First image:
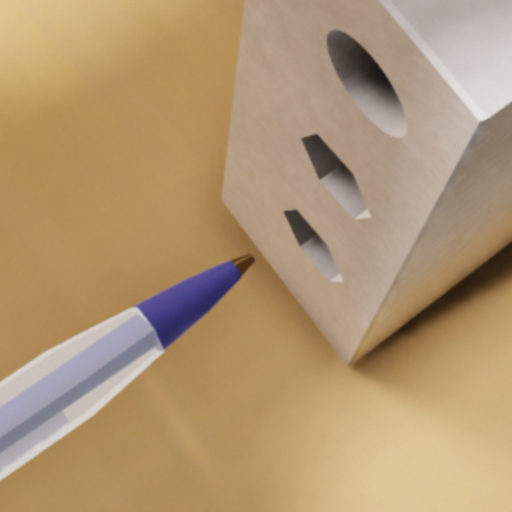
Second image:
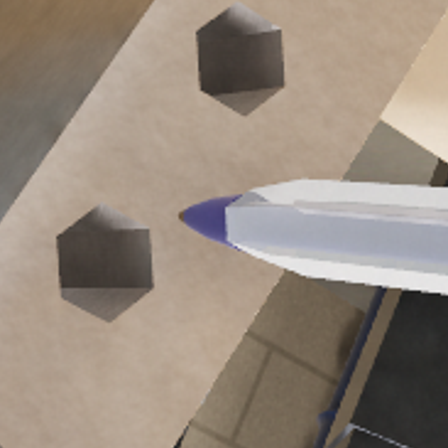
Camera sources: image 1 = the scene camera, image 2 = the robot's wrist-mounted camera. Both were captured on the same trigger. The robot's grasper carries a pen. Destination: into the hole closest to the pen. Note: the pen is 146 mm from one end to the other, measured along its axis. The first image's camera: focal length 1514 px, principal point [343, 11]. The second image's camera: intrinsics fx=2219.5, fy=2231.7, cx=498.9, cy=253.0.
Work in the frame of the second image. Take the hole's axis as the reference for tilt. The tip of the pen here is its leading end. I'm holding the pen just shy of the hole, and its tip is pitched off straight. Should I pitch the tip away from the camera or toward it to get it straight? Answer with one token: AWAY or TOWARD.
TOWARD

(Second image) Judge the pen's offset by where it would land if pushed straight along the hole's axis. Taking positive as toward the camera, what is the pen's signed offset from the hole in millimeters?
-2.3 mm

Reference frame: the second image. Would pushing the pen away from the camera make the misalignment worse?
Yes

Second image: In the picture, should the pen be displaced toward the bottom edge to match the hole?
Yes

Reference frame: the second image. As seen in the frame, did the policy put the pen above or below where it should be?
Above

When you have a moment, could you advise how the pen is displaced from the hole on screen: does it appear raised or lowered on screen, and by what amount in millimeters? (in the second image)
Raised, 4.2 mm

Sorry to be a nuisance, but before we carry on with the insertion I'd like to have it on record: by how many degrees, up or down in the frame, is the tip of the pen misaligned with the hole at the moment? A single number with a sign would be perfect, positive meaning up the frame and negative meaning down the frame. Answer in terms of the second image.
+4°
